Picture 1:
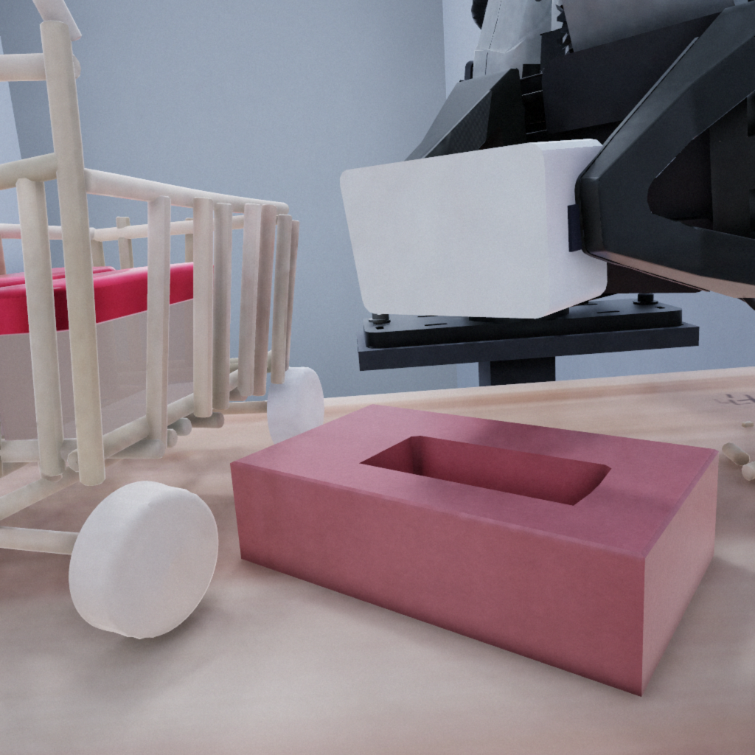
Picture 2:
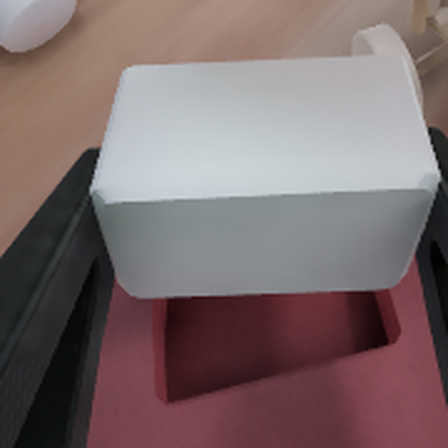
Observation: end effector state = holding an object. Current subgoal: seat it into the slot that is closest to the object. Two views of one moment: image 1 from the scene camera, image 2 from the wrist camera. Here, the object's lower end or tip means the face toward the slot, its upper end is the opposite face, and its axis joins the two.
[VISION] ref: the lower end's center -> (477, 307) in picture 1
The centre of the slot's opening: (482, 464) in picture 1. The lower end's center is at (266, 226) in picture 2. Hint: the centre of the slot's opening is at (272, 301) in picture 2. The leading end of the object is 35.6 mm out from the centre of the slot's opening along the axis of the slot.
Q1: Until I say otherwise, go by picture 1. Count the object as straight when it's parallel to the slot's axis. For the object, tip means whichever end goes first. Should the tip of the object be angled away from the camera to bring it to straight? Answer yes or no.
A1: no
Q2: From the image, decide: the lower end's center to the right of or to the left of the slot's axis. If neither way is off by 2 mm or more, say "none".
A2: none
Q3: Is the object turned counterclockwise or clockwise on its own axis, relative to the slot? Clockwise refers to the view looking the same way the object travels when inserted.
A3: Clockwise
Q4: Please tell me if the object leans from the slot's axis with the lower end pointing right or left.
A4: Right
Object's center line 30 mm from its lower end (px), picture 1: (466, 162)
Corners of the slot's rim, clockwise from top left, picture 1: (358, 463), (414, 434), (617, 466), (577, 506)
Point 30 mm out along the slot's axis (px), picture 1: (478, 333)
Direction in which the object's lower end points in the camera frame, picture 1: [0.11, 0.96, 0.26]
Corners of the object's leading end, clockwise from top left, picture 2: (153, 171), (378, 161), (404, 292), (129, 305)
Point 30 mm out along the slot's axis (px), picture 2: (266, 239)
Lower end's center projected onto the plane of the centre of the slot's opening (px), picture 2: (273, 302)
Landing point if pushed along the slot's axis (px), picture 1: (482, 464)
